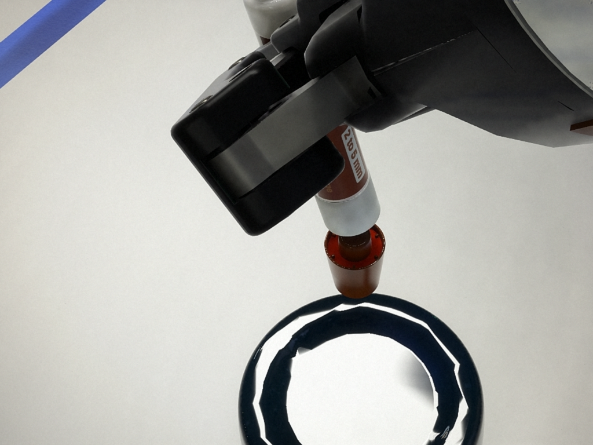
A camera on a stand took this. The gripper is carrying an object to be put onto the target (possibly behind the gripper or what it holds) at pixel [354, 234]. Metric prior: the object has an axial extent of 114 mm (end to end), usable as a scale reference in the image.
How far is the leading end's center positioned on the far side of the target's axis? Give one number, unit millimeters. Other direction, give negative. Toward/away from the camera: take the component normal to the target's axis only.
3.6
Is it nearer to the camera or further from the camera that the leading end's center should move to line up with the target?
Nearer
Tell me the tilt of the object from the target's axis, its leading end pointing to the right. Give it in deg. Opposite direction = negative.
11
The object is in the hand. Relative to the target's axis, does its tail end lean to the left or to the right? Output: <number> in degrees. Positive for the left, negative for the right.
11
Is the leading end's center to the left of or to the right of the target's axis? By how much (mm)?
0.4 mm left
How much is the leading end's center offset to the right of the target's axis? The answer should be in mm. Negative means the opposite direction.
-0.4
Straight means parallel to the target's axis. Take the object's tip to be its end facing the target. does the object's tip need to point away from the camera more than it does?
yes
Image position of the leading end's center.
(352, 214)
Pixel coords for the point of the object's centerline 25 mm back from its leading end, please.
(333, 159)
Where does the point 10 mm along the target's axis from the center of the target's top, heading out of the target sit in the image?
(353, 217)
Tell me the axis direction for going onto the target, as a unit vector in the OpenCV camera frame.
[0.06, 0.52, 0.85]
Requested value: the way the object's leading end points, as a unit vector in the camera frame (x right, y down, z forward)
[0.25, 0.63, 0.74]
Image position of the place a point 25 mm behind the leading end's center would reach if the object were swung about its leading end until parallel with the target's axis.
(349, 168)
